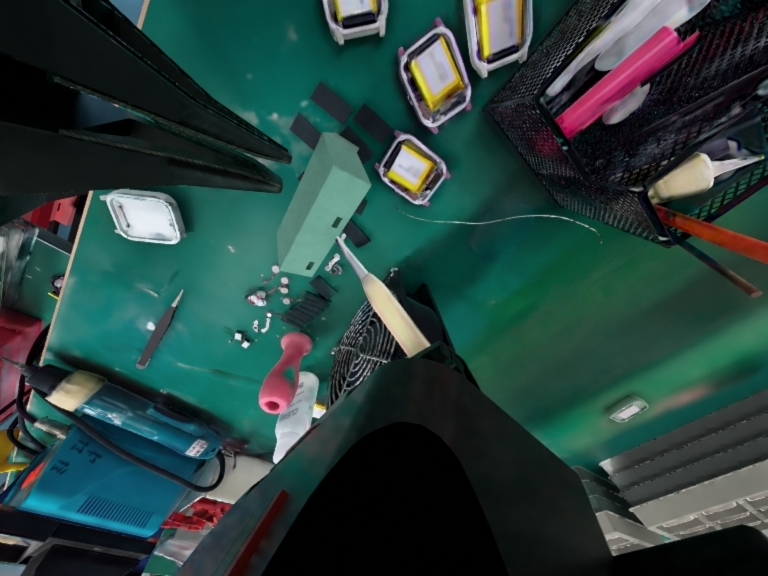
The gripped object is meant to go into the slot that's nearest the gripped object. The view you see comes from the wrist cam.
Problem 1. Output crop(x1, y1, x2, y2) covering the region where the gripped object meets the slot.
crop(300, 180, 400, 280)
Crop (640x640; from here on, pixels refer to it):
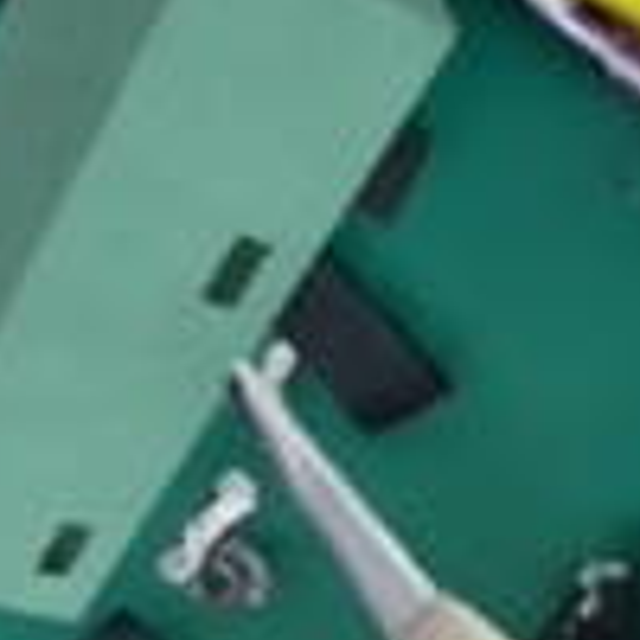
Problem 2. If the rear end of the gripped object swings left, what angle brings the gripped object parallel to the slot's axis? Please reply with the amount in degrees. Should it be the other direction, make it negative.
17
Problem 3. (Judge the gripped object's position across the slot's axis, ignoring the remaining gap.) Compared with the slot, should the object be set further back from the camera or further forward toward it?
Further forward
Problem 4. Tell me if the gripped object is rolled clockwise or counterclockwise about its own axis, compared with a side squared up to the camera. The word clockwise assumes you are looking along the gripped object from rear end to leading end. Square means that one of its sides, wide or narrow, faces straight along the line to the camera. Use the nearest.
counterclockwise
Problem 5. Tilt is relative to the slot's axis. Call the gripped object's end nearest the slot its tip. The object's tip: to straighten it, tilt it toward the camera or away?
Away, by 5°.
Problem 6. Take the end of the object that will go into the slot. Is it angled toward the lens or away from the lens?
Toward the lens
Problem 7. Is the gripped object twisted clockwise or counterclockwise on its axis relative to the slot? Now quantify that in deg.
Unclear from this view: somewhere between 27° clockwise and 2° counterclockwise. I'd look again from closer, or from another side.
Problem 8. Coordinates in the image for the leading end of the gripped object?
(234, 371)
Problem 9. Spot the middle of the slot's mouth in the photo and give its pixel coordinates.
(235, 272)
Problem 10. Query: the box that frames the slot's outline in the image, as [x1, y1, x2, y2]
[199, 232, 273, 311]
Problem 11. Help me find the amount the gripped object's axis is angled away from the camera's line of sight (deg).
49°
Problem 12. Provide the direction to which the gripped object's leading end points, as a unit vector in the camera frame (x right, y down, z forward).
[-0.54, -0.71, 0.44]
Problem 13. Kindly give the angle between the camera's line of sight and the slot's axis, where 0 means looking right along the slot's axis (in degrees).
39°
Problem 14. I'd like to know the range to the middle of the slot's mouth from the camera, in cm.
14.2 cm
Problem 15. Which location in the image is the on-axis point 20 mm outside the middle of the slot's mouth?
(281, 438)
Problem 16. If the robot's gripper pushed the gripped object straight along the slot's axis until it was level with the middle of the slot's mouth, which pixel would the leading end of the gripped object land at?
(225, 335)
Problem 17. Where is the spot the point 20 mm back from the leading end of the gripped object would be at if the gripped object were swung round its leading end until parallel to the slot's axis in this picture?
(278, 542)
